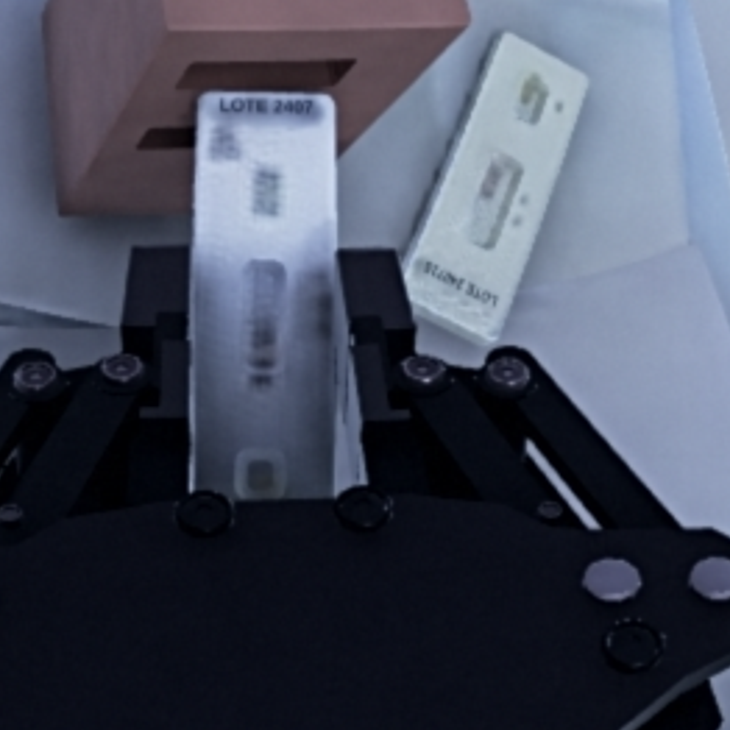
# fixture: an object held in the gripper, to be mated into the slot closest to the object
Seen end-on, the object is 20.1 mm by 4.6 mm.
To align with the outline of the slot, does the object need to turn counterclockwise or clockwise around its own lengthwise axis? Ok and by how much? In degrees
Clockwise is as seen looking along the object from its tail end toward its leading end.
Clockwise, 16°

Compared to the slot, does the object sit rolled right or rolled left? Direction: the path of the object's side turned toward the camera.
Left

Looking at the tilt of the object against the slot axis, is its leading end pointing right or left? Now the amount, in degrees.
Right, 10°

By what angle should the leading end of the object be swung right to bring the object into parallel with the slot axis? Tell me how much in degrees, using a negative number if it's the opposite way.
-10

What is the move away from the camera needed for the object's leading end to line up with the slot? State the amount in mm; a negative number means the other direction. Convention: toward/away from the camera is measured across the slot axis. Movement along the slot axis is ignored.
-5

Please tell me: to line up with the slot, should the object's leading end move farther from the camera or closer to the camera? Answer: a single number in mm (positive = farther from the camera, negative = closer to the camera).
-5
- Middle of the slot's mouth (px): (266, 75)
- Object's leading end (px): (266, 96)
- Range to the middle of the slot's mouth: 19.4 cm
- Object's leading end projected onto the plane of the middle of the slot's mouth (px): (264, 87)
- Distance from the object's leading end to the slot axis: 5 mm
